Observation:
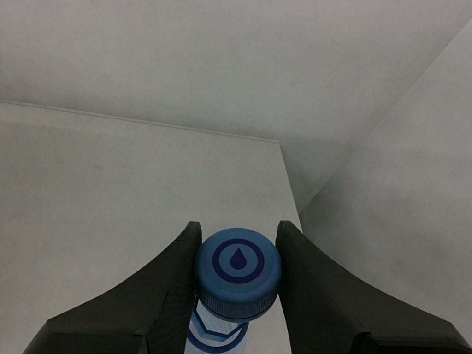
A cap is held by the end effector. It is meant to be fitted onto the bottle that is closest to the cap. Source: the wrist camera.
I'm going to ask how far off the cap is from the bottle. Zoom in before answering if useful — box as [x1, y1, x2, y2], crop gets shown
[150, 184, 320, 354]
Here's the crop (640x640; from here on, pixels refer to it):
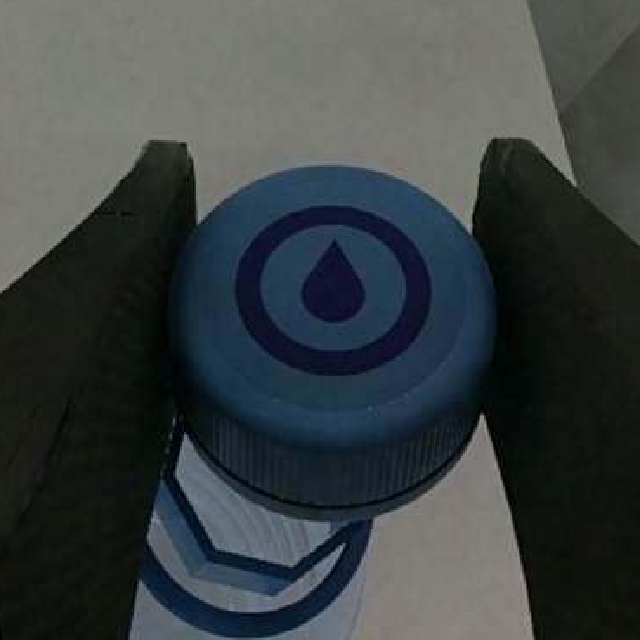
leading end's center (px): (329, 361)
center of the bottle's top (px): (271, 456)
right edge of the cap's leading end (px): (483, 355)
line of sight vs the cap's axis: 30 degrees
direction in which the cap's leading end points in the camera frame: [-0.02, 0.77, 0.63]
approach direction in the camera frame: [-0.28, 0.61, 0.74]
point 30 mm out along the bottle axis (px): (348, 372)
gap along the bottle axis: 23 mm
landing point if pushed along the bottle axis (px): (274, 426)

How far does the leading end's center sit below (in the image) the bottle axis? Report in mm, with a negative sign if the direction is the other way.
-3

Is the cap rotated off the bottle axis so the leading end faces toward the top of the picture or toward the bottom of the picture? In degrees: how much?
down, 11 degrees

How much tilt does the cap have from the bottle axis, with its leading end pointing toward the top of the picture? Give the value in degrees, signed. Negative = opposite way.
-11

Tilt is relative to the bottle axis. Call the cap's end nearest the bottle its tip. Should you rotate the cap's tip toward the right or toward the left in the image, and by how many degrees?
Toward the left, 14°

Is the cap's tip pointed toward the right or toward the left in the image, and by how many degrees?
Toward the right, 14°
